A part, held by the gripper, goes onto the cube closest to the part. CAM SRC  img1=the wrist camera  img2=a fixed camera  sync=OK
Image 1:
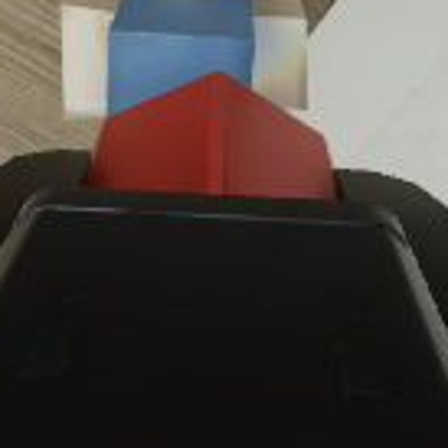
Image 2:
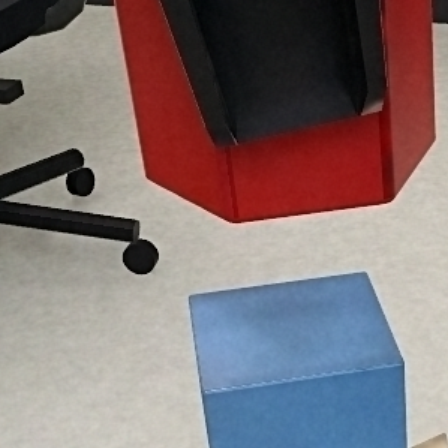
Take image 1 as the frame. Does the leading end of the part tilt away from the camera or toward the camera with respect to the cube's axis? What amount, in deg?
1 degree away
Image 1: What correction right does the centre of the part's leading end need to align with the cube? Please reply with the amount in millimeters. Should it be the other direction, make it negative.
-7.5
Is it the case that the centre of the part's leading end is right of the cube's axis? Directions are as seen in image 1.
Yes
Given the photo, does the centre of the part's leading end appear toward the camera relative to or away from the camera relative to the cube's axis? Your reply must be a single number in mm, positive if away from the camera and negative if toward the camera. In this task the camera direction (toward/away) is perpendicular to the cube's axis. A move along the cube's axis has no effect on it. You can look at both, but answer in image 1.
3.6
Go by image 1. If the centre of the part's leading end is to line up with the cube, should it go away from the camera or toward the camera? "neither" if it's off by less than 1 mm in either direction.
Toward
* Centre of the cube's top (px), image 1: (177, 103)
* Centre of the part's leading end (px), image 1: (209, 182)
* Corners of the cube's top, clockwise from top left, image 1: (106, 28), (256, 39), (243, 171), (103, 161)
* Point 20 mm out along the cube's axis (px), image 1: (171, 149)
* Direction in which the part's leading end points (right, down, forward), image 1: [0.01, -0.39, 0.92]
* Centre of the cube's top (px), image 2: (290, 326)
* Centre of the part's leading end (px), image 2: (294, 160)
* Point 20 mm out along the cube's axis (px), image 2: (279, 211)
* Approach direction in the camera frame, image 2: [0.04, 0.85, 0.53]
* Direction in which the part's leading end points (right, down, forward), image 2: [0.05, 0.85, 0.53]
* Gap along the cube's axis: 24.5 mm
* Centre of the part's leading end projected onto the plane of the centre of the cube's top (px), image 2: (306, 300)
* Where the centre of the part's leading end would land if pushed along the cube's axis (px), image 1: (211, 121)
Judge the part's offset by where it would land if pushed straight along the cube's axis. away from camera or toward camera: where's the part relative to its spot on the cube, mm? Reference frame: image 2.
away from camera, 7.8 mm
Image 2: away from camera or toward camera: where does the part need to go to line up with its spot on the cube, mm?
toward camera, 7.8 mm
